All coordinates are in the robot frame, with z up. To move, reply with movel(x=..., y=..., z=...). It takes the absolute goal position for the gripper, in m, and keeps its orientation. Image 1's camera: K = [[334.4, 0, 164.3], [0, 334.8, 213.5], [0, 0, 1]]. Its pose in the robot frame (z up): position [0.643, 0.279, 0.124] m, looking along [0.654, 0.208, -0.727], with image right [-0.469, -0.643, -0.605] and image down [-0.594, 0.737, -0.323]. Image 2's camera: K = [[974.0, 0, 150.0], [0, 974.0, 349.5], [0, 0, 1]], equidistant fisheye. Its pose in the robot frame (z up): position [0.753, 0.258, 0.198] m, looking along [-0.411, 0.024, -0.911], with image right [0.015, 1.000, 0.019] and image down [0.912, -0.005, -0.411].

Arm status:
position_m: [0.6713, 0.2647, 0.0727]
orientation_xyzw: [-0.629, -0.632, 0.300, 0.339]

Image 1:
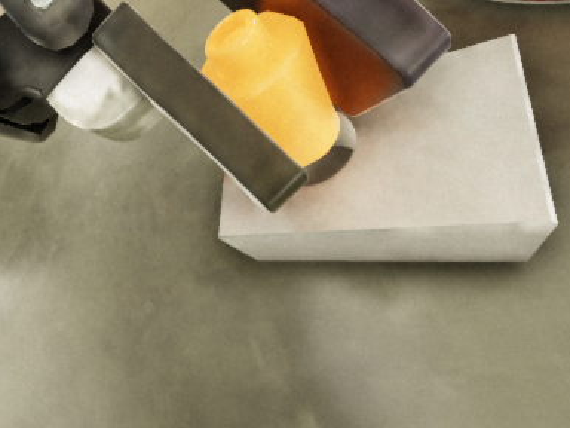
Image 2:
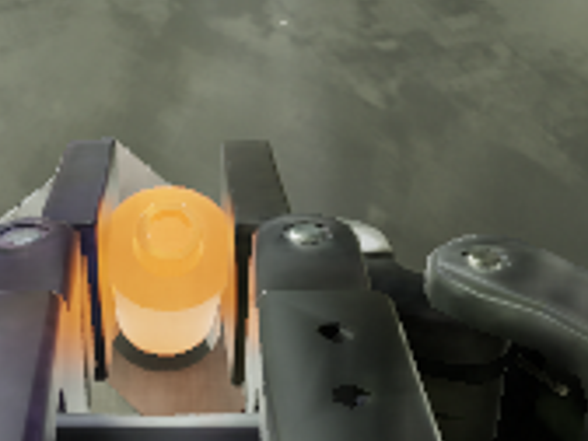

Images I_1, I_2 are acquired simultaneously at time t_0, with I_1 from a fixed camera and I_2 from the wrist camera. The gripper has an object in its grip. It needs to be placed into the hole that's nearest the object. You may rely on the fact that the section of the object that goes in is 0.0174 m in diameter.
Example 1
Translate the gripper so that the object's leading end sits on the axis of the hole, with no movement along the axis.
movel(x=0.6710, y=0.2645, z=0.0727)
